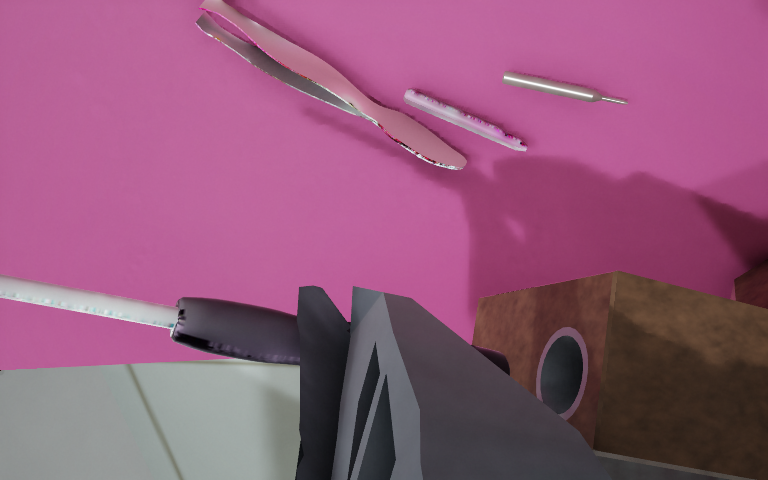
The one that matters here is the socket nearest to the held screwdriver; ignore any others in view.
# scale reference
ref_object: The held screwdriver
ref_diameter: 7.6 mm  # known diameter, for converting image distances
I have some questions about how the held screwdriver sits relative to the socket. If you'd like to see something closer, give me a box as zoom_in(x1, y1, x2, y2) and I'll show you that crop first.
zoom_in(430, 270, 640, 480)
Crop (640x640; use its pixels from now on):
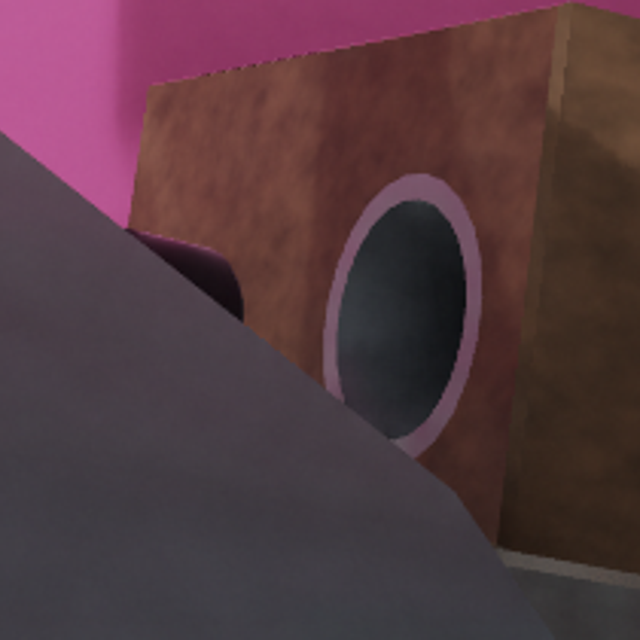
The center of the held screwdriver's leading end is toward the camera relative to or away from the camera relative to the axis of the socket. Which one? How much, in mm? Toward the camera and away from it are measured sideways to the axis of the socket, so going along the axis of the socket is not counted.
Toward, 0.2 mm
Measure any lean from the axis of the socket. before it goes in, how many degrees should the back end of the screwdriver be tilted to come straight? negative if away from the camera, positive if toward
-7°
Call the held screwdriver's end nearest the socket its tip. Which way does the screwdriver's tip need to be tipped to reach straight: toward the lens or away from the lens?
Toward the lens, by 7°.
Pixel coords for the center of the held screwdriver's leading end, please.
x=207, y=324
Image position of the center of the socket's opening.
x=399, y=319
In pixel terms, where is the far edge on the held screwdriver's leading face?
x=166, y=315
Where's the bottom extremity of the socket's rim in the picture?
x=377, y=441
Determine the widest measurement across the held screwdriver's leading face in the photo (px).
152 px
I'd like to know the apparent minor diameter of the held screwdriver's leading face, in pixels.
83 px
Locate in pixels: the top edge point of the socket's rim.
x=420, y=198
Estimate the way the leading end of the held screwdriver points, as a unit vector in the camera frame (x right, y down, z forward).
[0.89, 0.22, 0.41]
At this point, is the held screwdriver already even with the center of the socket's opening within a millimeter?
No
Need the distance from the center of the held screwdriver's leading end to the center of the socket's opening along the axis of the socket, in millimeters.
10.2 mm
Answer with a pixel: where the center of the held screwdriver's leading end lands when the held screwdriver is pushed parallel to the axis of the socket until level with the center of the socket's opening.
x=393, y=362
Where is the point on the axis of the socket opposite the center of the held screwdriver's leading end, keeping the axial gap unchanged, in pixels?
x=213, y=280
